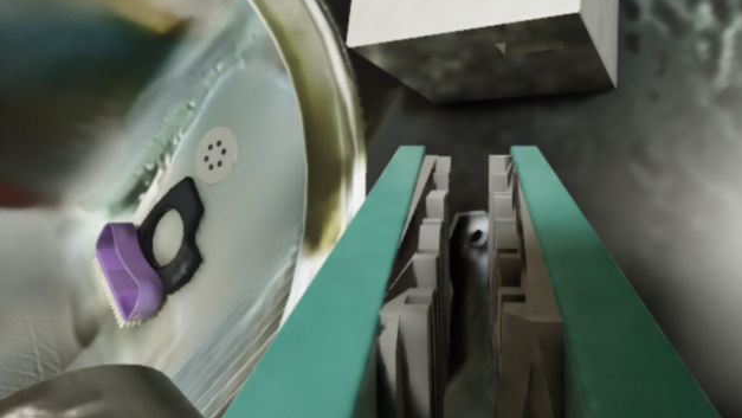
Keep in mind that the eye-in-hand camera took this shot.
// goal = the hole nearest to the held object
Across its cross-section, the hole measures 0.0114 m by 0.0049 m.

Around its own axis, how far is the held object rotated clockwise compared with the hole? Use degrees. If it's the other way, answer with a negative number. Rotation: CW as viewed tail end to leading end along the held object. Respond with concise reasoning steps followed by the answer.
Across its leading end, its midline runs from [456, 210] to [497, 212]
Matched to the hole, that would run from [458, 208] to [496, 214]
So it's rolled about 38° clockwise
Final answer: +38
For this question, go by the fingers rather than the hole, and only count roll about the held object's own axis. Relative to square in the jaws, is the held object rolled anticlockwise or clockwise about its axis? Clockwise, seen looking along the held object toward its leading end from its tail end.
clockwise
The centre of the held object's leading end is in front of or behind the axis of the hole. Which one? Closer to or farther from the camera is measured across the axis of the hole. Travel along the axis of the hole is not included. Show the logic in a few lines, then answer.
Leading end at [477, 211], hole at [530, 45]
Gap along the axis ≈ 30.3 mm
Pushed straight in, it lands at [489, 38]
Its miss has a component of 6.2 px toward the viewer
Scale that way ≈ 2.5 px/mm
Offset = 6.2 / 2.5 = 2.5 mm
Final answer: in front
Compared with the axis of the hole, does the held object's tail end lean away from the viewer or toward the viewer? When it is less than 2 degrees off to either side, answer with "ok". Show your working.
If it were straight, the held object would be seen about 84° from end-on
It's seen about 98° from end-on
Its tail end leans 98 - 84 = 14° away from the viewer, so its leading end points toward the viewer
Final answer: away
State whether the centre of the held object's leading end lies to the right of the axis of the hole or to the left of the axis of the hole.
left
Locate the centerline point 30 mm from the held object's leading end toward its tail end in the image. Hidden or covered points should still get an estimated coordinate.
[464, 389]
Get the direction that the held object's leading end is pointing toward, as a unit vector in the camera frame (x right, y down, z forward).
[0.07, -1.00, -0.07]
